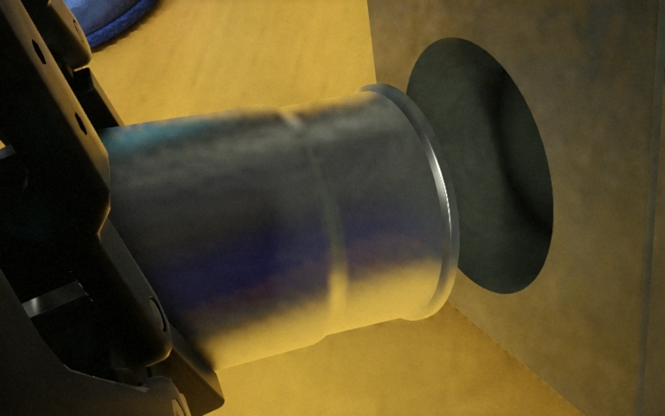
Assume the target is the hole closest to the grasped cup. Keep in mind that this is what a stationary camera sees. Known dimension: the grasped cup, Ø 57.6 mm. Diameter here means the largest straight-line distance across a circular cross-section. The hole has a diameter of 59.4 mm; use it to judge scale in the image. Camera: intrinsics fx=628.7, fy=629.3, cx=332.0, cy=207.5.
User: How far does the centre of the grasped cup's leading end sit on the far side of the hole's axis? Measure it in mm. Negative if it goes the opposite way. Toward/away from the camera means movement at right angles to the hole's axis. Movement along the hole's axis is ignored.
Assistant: 14.4
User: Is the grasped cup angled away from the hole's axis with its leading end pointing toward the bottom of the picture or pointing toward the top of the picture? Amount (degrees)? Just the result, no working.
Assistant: Down, 4°
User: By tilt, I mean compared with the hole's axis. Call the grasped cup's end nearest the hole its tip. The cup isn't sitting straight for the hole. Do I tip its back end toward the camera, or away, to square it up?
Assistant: Away
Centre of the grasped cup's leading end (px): [390, 202]
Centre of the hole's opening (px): [465, 169]
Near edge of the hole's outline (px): [543, 145]
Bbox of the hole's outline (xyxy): [404, 37, 553, 293]
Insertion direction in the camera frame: [0.92, -0.27, 0.29]
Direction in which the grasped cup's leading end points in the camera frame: [0.91, -0.19, 0.37]
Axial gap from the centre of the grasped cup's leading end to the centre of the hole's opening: 14.3 mm
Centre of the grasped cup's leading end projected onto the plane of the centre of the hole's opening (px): [441, 187]
